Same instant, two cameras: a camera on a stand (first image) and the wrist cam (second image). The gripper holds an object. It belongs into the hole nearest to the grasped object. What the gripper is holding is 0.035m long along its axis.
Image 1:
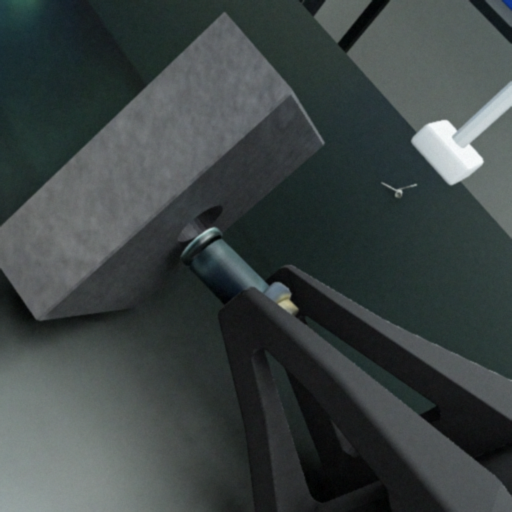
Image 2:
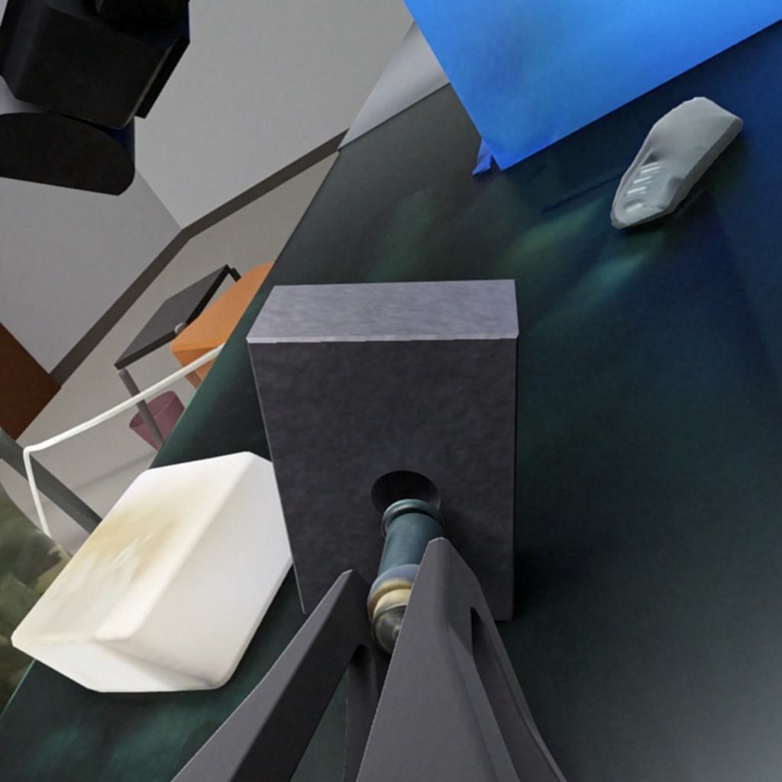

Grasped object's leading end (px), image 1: [198, 243]
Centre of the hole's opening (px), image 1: [200, 224]
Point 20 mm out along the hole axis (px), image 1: [242, 277]
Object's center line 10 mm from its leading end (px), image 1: [221, 268]
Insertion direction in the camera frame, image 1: [-0.61, -0.77, 0.18]
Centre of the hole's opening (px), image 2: [405, 497]
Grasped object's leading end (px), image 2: [413, 523]
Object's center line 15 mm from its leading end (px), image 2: [408, 567]
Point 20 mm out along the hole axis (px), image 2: [397, 561]
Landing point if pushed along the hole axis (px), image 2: [414, 512]
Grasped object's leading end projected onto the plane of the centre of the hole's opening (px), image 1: [191, 234]

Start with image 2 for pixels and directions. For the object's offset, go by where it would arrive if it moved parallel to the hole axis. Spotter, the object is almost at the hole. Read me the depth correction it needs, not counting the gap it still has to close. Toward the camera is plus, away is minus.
+4.3 mm

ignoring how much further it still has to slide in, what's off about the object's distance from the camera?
it's too far

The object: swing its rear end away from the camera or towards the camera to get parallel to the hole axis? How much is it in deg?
5° away

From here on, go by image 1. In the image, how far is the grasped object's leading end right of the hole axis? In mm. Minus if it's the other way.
-4.0

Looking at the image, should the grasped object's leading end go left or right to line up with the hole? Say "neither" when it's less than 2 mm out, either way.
Right
